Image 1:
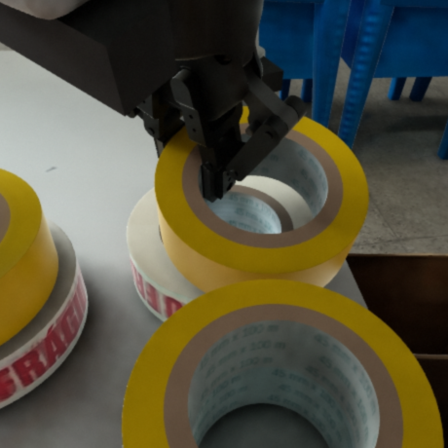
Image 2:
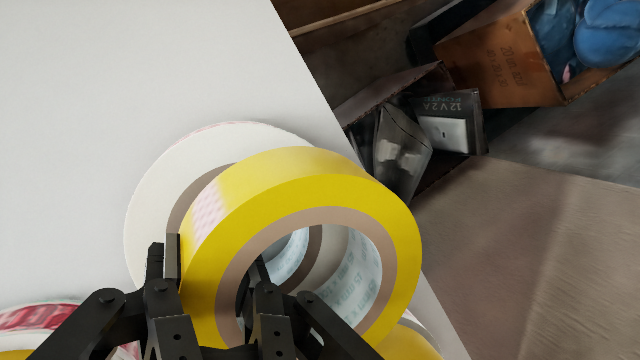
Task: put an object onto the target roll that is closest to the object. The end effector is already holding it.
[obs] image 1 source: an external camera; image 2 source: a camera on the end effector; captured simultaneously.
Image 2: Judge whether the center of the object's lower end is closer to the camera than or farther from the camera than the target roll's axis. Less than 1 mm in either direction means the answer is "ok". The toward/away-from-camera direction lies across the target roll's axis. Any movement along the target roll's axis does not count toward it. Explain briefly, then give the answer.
Image 2: leading end at (289, 249), target roll at (248, 237)
Image 1: leading end at (256, 219), target roll at (227, 224)
Let g be the gap along the axis, d the offset away from image 2's camera, and s the offset to the right in image 2
s ≈ 20.2 mm
In image 2 it looks 13.3 mm out along the axis: 0.34 g + 0.93 d - 0.11 s = 13.3
In image 1 it looks 4.1 mm out along the axis: 0.74 g - 0.67 d - 0.02 s = 4.1
Solving: g = 15.9 mm, d = 10.9 mm
Answer: Farther

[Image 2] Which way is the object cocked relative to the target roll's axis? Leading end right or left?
Left

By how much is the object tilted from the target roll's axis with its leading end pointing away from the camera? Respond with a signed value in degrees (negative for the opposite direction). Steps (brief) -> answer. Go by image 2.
Leading end at (289, 249)
30 mm back along its center line: (305, 279)
If it were straight, that would be at (300, 269)
The difference has a component of 11.3 px farther from the camera
At about 1.72 px/mm, that's 11.3 / 1.72 = 6.6 mm
Its tail end leans asin(6.6 / 30) = 13° that way, so its leading end points closer to the camera
Answer: -13

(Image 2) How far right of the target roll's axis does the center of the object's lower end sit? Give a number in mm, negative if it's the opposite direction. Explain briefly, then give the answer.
Leading end at (289, 249), target roll at (248, 237)
Gap along the axis ≈ 16.0 mm
Pushed straight on, it lands at (284, 239)
Its miss has a component of 32.8 px right
Scale that way ≈ 1.63 px/mm
Offset = 32.8 / 1.63 = 20.1 mm
Answer: 20.1

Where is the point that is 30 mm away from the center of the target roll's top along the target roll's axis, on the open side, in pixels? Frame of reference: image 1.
(228, 191)

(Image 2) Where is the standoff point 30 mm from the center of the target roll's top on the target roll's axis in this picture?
(253, 256)

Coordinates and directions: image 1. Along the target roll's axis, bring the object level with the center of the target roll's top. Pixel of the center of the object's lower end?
(255, 237)

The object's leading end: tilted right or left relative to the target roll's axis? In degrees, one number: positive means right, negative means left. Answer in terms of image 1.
-2

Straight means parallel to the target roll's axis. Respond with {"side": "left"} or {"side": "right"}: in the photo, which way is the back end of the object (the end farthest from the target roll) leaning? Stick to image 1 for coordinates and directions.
{"side": "right"}
